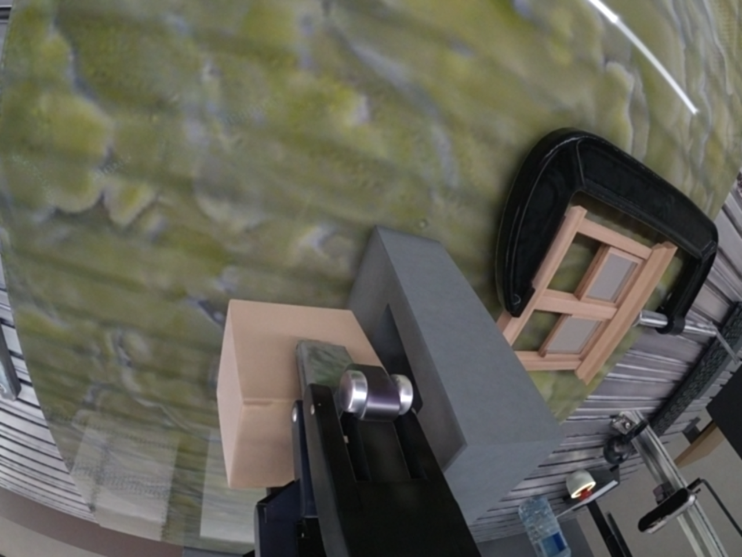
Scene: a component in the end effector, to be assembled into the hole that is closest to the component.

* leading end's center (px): [352, 395]
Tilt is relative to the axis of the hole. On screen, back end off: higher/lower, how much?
Lower, 6.7°
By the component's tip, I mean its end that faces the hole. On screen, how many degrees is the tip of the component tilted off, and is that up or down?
6.7°, up
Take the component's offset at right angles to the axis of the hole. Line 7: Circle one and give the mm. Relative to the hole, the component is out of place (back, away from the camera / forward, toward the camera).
Back, away from the camera, 15.2 mm
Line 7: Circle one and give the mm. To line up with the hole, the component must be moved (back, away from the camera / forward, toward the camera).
Forward, toward the camera, 15.2 mm
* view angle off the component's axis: 63.4°
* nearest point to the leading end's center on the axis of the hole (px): [363, 394]
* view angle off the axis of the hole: 68.6°
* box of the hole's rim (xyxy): [350, 302, 423, 486]
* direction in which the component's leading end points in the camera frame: [0.87, 0.11, 0.48]
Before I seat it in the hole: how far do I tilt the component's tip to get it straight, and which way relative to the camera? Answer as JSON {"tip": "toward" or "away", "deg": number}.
{"tip": "toward", "deg": 9.3}
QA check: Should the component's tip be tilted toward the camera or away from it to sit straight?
The tip should be tilted 9.3° toward the camera.
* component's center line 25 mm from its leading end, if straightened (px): [302, 389]
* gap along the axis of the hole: 7.2 mm
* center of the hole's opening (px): [378, 395]
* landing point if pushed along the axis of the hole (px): [366, 396]
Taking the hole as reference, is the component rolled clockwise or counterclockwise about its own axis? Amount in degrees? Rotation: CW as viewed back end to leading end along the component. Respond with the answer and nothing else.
3.8° counterclockwise
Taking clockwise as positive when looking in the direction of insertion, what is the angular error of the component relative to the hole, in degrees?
-3.8°
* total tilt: 11.4°
